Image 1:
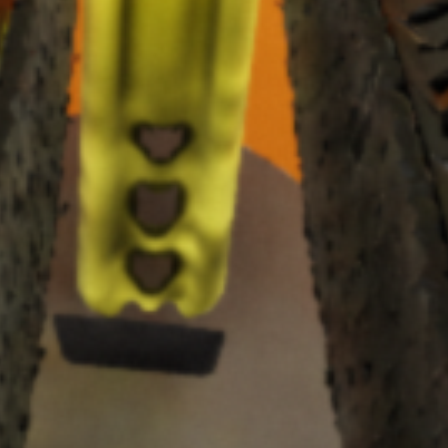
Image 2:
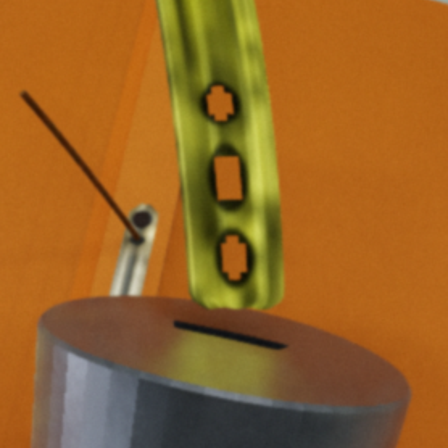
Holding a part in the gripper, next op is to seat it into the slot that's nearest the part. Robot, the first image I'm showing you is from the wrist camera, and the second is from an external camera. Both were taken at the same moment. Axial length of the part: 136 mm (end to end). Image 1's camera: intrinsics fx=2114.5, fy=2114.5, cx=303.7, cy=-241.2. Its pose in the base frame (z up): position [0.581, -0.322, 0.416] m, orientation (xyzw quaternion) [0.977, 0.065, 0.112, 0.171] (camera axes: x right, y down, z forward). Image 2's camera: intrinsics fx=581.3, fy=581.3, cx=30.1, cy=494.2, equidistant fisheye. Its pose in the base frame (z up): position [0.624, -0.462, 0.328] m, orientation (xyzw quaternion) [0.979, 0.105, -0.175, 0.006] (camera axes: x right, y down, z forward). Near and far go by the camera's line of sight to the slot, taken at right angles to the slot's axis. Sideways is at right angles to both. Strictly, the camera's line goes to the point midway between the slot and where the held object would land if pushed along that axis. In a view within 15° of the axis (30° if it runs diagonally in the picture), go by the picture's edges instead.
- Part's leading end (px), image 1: [150, 307]
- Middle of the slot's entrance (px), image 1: [139, 345]
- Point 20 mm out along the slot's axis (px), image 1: [189, 241]
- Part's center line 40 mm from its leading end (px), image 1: [167, 63]
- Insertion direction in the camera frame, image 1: [-0.27, 0.65, 0.71]
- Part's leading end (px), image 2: [236, 308]
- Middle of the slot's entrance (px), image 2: [228, 335]
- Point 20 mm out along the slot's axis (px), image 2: [248, 189]
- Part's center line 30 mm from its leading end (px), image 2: [217, 93]
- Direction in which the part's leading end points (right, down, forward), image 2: [0.12, 0.90, 0.42]
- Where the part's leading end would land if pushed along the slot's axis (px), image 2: [232, 332]
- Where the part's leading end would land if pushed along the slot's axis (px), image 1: [141, 324]

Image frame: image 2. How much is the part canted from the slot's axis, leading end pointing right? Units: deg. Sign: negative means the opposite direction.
10.7

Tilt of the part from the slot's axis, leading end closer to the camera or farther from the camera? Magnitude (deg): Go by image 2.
Closer, 1.8 degrees

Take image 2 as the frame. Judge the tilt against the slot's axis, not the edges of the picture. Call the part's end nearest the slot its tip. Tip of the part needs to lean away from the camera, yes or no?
Yes

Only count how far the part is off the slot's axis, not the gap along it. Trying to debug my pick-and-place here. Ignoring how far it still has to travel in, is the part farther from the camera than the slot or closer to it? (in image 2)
Farther

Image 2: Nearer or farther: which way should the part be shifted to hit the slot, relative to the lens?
Nearer

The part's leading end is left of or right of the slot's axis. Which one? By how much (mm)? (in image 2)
0 mm

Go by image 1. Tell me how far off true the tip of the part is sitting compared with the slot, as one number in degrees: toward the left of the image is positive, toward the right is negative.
-10.2°
